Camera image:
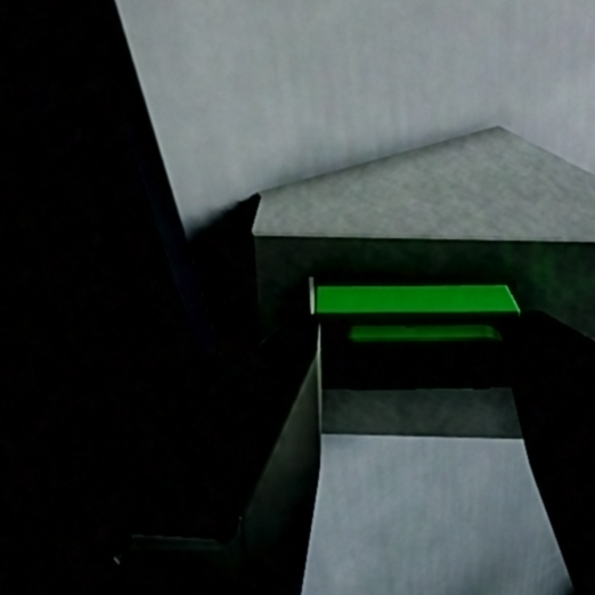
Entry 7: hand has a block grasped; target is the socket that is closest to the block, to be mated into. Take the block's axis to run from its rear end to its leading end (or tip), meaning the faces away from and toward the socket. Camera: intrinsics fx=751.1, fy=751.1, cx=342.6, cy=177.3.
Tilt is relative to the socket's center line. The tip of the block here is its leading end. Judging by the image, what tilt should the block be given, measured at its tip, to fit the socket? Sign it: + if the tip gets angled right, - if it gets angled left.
3°
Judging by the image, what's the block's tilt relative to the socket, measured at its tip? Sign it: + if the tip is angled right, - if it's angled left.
-3°
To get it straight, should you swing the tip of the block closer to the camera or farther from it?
closer
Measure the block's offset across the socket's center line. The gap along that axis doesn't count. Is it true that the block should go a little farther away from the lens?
Yes
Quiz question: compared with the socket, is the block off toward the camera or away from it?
Toward it
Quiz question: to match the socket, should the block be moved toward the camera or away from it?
Away from it
